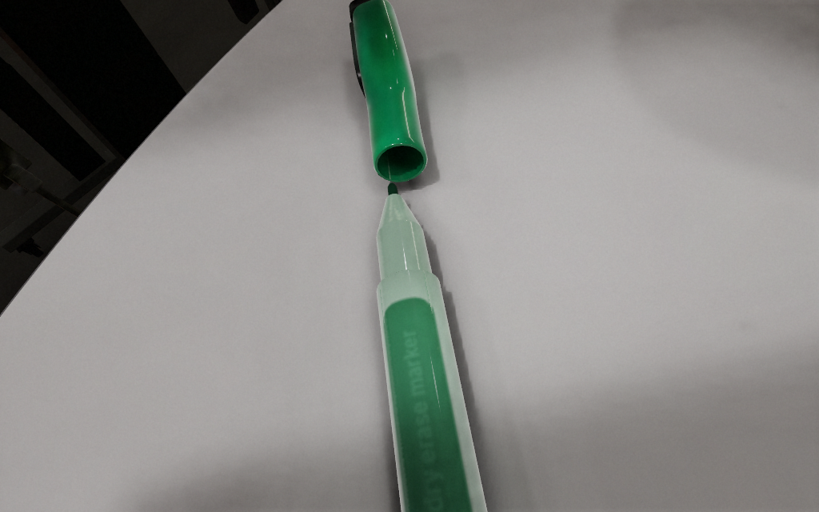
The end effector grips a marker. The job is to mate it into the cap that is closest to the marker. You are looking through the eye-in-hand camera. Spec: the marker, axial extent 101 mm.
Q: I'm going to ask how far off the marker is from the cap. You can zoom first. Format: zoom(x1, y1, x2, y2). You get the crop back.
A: zoom(320, 110, 530, 320)
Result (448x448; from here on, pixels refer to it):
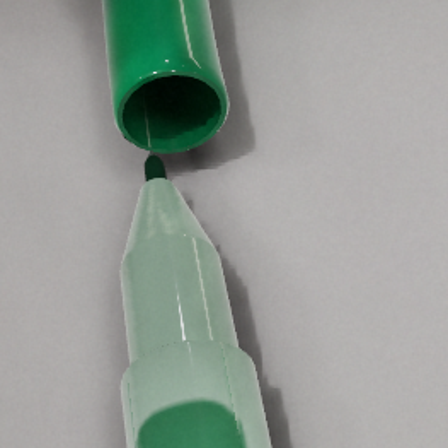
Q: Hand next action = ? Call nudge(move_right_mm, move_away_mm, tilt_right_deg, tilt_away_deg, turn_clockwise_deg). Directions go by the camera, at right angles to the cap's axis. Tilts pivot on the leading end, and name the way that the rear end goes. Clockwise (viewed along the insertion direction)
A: nudge(2.3, -1.5, 0, 1, 0)
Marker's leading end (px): (151, 149)
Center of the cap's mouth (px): (171, 113)
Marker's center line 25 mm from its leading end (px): (188, 380)
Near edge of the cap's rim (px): (166, 75)
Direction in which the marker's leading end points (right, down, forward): [-0.13, -0.79, 0.60]
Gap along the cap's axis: 2 mm
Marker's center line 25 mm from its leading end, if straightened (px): (187, 384)
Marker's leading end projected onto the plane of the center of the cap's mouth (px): (148, 130)
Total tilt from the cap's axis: 1 deg
